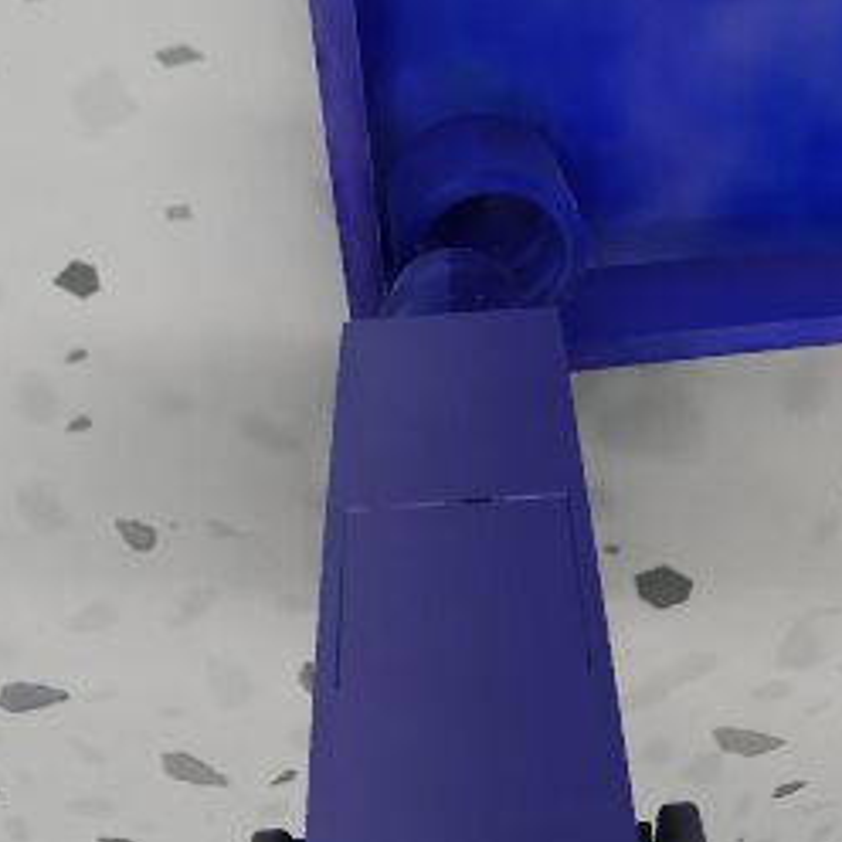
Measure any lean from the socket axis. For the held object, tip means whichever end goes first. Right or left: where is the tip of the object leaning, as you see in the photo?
right
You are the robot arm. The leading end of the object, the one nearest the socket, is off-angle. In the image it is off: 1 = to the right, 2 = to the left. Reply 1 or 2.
1
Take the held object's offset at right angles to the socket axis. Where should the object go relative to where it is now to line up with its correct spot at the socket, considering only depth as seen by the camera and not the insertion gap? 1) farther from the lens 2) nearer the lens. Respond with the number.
2
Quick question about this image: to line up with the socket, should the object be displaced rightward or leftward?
It should be displaced rightward.
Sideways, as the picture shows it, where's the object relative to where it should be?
Too far left
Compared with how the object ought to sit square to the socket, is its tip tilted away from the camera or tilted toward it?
Toward it
